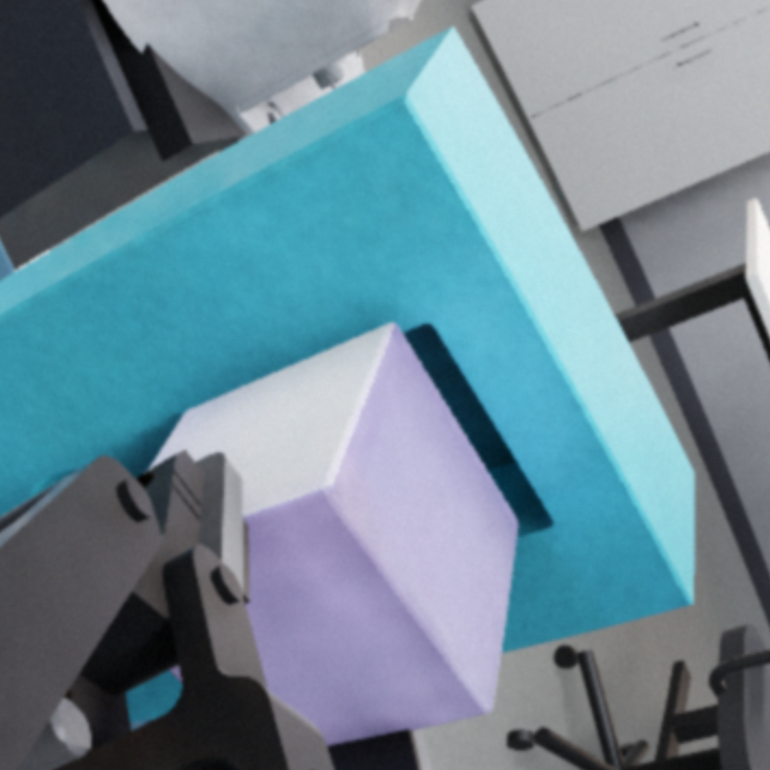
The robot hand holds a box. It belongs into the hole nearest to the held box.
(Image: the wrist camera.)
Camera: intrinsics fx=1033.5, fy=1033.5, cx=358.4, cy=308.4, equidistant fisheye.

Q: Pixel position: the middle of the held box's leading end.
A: (351, 465)
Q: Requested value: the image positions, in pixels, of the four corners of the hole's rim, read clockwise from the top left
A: (217, 407), (430, 321), (556, 525), (349, 584)
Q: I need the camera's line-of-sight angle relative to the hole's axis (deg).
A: 41 deg
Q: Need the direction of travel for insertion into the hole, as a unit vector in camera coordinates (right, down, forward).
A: [0.25, -0.49, 0.83]
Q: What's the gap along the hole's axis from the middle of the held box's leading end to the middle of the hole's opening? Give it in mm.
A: 2 mm
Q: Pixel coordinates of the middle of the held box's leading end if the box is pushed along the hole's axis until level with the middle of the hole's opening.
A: (354, 458)
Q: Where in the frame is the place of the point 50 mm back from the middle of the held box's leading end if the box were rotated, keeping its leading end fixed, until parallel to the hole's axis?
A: (272, 649)
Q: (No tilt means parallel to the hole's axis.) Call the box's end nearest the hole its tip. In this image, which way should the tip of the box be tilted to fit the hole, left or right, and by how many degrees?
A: Right, 2 degrees
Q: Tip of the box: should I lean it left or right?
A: Right.
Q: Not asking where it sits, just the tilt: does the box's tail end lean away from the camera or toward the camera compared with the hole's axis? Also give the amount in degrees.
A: Toward, 2 deg
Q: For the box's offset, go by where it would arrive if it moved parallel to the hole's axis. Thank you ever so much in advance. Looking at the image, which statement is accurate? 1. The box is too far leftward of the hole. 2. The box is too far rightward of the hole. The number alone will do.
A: 1
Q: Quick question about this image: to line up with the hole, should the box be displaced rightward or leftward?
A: It should be displaced rightward.
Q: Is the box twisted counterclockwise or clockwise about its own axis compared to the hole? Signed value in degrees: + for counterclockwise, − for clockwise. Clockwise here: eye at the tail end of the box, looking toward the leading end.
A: 0
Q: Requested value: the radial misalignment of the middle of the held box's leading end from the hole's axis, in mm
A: 7 mm
